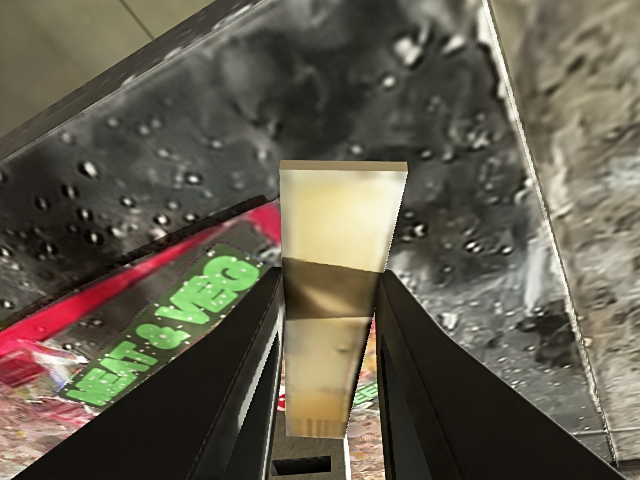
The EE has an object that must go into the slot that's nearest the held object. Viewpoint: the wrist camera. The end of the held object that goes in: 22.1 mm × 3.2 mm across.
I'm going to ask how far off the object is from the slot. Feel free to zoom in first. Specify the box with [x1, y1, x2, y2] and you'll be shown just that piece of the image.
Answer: [220, 230, 470, 480]
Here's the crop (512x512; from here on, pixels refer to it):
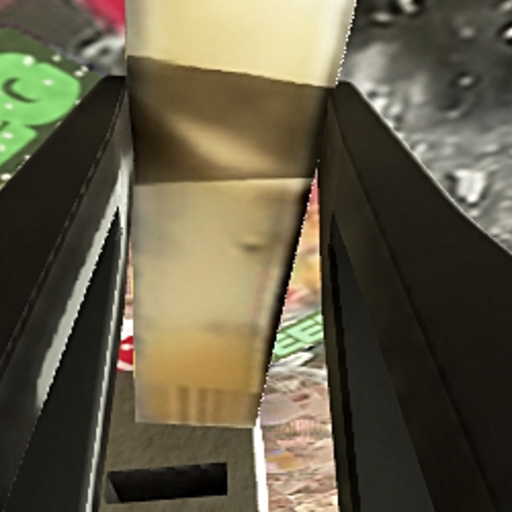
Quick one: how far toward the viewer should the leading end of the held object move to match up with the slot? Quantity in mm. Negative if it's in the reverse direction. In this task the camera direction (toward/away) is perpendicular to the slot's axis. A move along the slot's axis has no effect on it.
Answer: -4.6
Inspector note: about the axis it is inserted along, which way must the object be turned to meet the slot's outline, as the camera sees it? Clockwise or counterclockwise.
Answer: counterclockwise
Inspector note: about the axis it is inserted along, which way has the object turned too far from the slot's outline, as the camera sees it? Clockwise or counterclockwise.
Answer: clockwise
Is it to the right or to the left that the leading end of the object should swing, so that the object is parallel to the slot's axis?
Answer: right
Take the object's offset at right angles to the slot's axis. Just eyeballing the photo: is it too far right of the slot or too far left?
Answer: It's too far right.
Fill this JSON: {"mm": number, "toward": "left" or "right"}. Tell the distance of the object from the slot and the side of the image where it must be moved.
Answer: {"mm": 9.1, "toward": "left"}
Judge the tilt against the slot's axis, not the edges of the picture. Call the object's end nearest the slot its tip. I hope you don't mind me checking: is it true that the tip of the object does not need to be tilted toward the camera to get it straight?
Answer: No
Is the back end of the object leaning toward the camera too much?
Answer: Yes
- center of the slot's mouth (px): x=166, y=483
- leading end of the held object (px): x=195, y=418
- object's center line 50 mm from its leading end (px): x=206, y=293
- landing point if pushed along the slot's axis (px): x=214, y=488
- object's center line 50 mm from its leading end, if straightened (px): x=156, y=274
